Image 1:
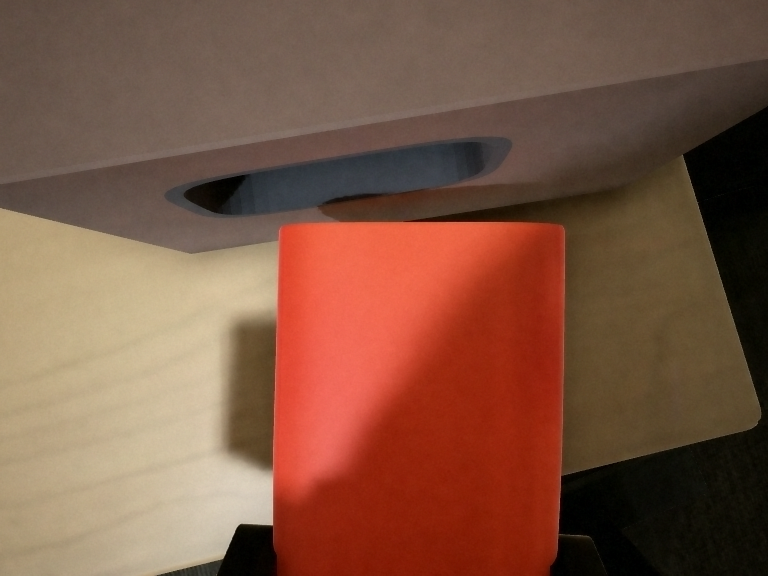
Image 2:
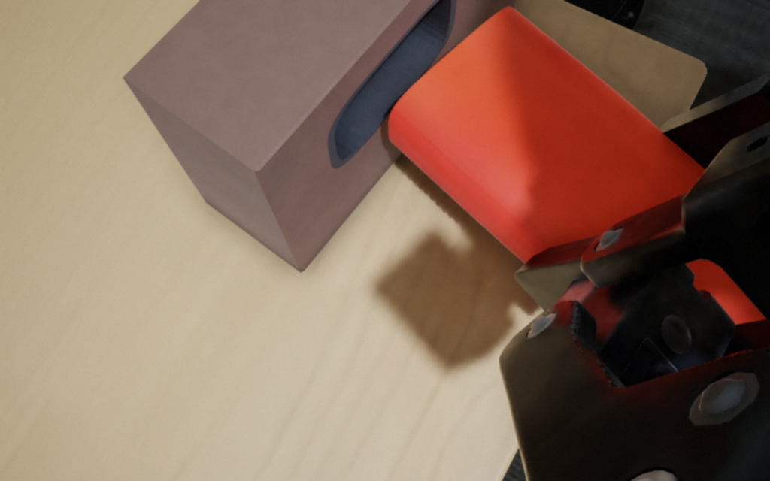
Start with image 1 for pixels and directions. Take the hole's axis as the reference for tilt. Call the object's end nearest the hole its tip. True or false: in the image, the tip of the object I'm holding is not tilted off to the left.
True
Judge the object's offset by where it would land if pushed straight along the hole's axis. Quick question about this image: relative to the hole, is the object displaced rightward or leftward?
It's displaced rightward.
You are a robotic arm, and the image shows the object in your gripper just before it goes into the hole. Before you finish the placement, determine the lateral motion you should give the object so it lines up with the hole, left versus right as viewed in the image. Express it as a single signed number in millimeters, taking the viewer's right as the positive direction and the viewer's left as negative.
-10.3 mm
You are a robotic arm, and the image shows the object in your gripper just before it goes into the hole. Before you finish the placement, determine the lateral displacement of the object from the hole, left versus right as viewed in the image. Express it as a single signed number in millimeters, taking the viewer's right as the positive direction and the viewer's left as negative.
+10.3 mm
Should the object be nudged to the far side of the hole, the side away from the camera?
No
